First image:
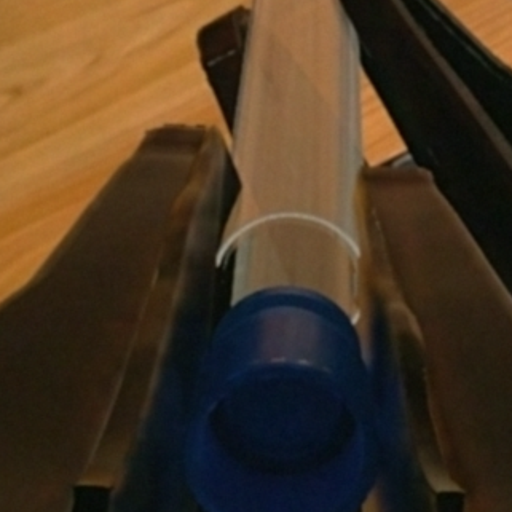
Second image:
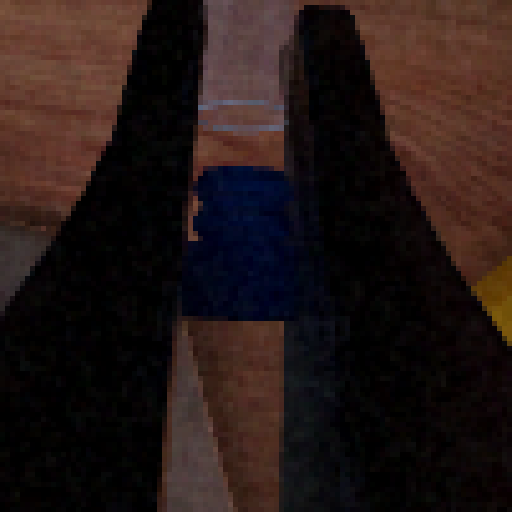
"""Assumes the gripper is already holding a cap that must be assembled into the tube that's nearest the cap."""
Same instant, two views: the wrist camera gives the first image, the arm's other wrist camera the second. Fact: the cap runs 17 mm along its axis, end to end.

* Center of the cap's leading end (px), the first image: (286, 347)
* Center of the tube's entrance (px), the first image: (290, 283)
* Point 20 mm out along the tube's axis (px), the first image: (282, 428)
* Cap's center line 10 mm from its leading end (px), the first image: (283, 408)
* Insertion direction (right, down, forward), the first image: [0.01, -0.35, 0.94]
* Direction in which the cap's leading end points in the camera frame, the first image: [0.00, -0.25, 0.97]
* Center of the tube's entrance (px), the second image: (243, 118)
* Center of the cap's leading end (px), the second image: (243, 171)
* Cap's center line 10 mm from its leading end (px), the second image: (240, 259)
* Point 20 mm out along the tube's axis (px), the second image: (239, 289)
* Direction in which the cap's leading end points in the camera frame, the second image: [0.02, -0.96, 0.29]
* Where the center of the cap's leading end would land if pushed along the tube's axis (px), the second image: (244, 114)
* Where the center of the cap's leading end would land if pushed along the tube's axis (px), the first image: (289, 302)

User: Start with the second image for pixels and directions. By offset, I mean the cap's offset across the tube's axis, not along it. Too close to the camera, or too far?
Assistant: Too close.

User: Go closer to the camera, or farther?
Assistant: Farther.

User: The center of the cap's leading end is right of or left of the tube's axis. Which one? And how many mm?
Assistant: 0.2 mm right

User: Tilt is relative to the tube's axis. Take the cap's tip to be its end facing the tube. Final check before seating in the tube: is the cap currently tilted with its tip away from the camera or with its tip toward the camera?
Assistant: It is tilted with its tip 6° toward the camera.

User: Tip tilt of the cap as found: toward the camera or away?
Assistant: As found, the tip is tilted 6° toward the camera.

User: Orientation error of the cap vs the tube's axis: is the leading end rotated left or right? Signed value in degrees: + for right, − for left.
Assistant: 1

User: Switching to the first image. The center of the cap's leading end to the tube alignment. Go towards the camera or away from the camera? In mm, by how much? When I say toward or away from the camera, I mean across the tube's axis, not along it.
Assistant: 1.6 mm towards
